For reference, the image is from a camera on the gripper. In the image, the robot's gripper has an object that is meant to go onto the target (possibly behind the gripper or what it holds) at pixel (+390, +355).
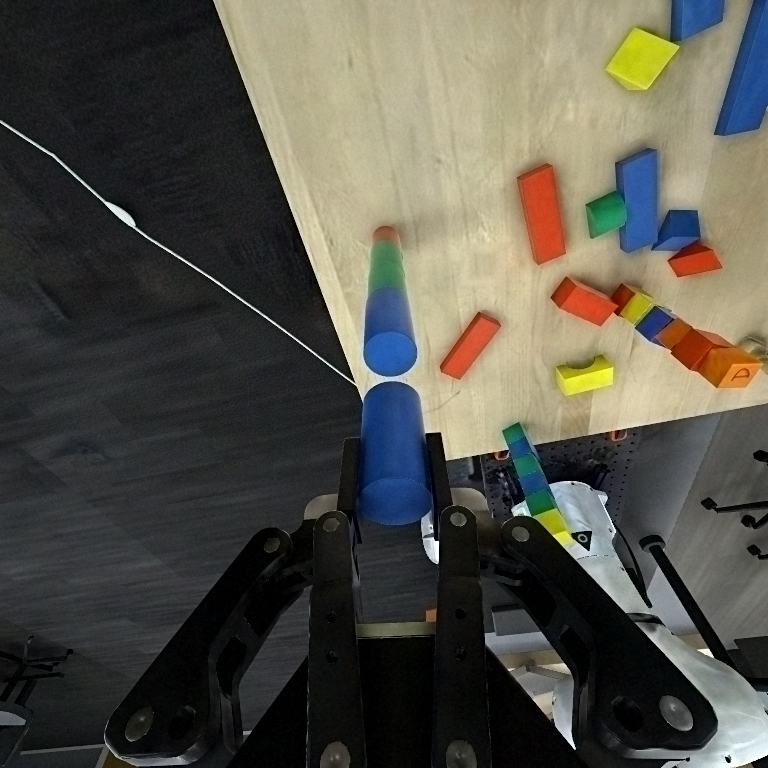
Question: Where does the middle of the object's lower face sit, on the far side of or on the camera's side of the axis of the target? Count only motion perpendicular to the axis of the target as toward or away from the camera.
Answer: far side
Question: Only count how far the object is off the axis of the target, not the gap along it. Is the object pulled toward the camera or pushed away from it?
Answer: pushed
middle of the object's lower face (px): (391, 403)
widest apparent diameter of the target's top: 55 px
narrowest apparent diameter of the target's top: 46 px
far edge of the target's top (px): (391, 377)
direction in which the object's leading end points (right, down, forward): [-0.01, -0.59, 0.80]
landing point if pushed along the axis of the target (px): (390, 375)
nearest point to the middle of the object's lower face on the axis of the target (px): (392, 383)
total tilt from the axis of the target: 1°
